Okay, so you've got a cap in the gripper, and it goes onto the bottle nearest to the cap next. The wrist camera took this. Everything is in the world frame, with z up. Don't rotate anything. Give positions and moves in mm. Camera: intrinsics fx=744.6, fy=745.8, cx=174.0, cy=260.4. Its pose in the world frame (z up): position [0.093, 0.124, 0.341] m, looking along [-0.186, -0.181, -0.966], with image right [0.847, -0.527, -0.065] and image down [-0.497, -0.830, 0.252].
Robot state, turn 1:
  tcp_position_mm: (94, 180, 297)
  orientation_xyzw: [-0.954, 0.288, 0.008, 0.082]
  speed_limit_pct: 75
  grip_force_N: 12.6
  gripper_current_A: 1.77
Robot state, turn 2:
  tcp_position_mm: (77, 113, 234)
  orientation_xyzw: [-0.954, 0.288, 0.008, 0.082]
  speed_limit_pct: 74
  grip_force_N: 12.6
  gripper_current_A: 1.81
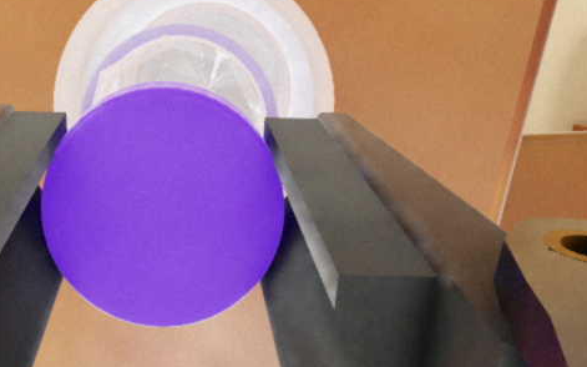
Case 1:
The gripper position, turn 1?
(94, 180, 297)
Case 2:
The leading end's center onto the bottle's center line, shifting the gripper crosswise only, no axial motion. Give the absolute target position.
(83, 120, 234)
